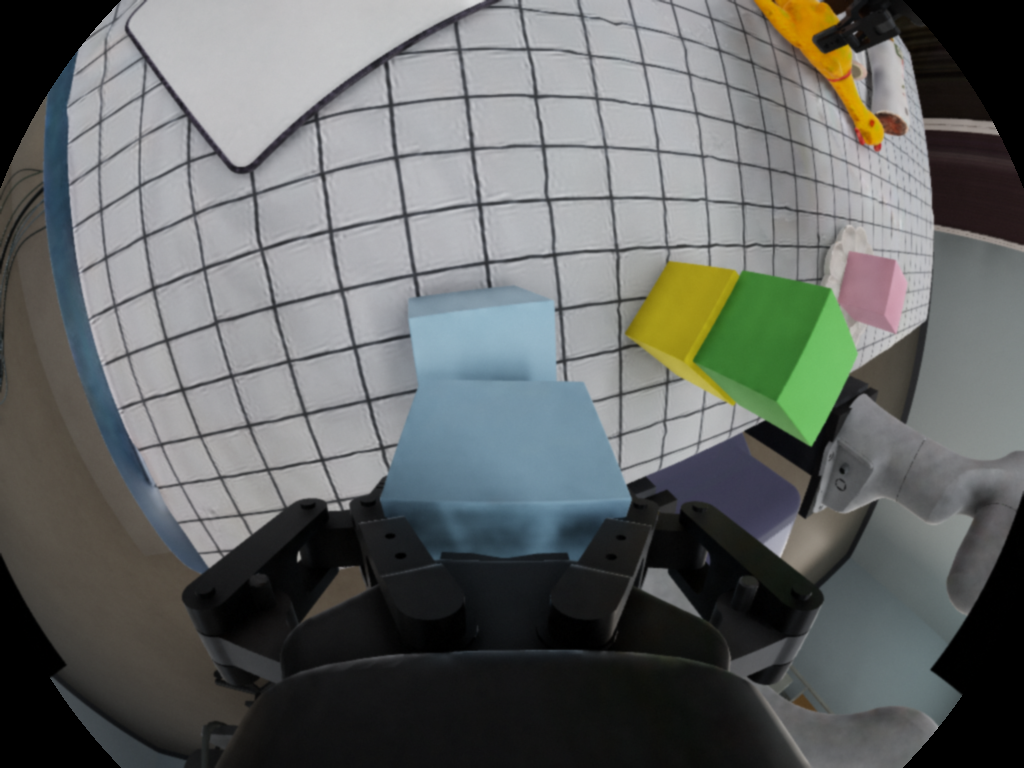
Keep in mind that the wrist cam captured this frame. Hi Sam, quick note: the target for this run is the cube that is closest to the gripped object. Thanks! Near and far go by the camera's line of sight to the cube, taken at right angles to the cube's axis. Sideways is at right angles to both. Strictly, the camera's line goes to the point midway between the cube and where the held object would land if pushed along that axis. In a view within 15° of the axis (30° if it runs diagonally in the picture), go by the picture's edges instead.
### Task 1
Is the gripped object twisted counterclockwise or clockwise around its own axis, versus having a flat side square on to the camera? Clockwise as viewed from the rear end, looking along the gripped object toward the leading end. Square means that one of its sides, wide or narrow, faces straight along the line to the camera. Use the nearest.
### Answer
clockwise
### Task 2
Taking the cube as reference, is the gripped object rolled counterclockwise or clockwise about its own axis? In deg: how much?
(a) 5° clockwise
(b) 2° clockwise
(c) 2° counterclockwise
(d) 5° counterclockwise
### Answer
a
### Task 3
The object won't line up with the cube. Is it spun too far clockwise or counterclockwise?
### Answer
It's spun 5° too far clockwise.
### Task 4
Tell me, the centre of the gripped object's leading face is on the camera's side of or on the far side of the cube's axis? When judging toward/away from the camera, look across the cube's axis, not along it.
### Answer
far side
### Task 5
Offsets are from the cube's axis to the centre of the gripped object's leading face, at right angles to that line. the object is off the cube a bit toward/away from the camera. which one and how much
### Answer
away, 22.8 mm
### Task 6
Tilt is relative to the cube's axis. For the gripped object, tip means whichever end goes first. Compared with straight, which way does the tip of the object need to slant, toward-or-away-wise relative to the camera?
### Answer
Away from the camera
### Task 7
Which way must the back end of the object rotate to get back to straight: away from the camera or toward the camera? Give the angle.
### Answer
Toward the camera, 2°
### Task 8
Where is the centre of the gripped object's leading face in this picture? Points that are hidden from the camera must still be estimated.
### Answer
(501, 446)
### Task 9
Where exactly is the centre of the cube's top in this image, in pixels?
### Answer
(490, 378)
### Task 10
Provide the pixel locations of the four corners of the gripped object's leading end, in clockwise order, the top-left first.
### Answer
(420, 378), (584, 380), (565, 498), (433, 498)
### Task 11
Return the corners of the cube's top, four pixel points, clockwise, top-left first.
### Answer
(407, 318), (555, 299), (559, 428), (430, 452)
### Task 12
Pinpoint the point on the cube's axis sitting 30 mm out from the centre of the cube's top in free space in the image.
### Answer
(505, 402)
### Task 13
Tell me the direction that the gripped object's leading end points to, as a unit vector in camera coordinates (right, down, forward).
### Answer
[-0.04, -0.48, 0.88]
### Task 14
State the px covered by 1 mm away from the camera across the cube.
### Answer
1.9
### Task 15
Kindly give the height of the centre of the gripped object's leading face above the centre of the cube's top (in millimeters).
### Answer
23.3 mm
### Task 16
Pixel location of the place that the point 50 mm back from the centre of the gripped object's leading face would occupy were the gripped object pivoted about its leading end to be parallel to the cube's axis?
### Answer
(534, 514)
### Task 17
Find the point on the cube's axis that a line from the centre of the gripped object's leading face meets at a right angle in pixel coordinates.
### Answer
(501, 396)
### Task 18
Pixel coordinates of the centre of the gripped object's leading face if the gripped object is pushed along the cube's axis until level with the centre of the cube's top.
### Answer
(490, 424)
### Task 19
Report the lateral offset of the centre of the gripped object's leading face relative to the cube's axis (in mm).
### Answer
25.3 mm
